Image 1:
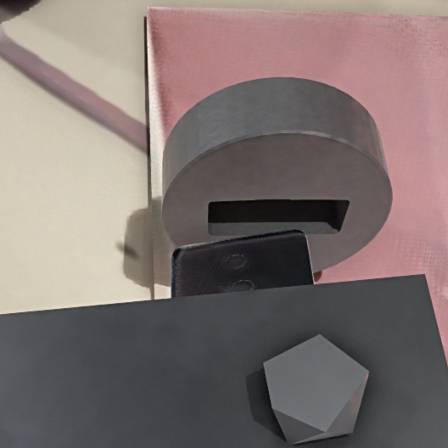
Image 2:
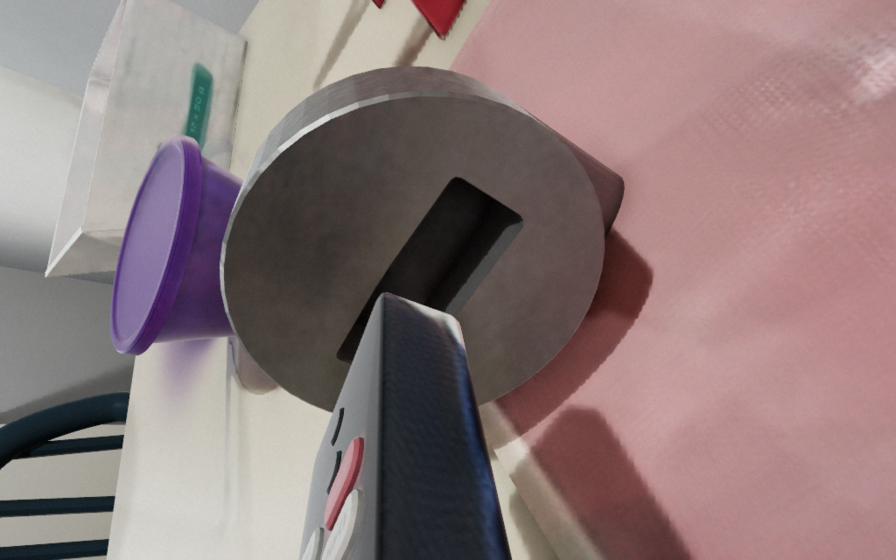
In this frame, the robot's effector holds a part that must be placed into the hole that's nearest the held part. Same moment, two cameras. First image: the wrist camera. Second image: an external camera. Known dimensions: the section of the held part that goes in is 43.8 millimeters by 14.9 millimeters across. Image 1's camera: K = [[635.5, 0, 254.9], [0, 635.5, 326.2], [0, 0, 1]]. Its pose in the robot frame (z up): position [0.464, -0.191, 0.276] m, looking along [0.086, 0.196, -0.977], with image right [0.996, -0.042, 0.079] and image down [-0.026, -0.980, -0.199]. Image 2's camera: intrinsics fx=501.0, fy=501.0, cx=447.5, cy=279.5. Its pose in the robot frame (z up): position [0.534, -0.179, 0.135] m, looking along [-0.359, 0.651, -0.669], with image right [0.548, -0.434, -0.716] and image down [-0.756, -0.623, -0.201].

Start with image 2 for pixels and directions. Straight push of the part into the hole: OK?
Not yet. Swing the part's back end 4.9 degrees to the right and 4.0 degrees away from the viewer, pivoting on its leading end. Roll it 11.1 degrees clockwise, as seen from its back end. Shift the part 12.2 mm to the right and 8.0 mm toward the viewer. Then guide it straight in.
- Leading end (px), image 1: x=240, y=250
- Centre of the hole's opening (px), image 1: x=277, y=217
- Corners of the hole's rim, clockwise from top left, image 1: x=207, y=200, x=351, y=198, x=341, y=233, x=208, y=236
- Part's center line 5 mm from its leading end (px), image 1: x=241, y=262
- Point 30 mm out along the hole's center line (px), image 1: x=284, y=290
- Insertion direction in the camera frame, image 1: [-0.06, -0.87, 0.49]
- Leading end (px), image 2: x=381, y=387
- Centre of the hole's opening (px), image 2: x=425, y=290
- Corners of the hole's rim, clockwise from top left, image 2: x=451, y=171, x=530, y=217, x=406, y=383, x=330, y=357
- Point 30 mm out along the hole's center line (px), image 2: x=455, y=394
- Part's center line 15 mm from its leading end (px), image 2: x=380, y=450
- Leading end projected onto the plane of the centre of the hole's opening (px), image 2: x=374, y=331
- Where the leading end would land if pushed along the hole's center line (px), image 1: x=237, y=210
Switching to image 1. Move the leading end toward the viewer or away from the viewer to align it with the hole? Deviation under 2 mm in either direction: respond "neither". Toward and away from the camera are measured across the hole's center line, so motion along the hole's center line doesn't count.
Away
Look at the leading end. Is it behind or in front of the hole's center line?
In front
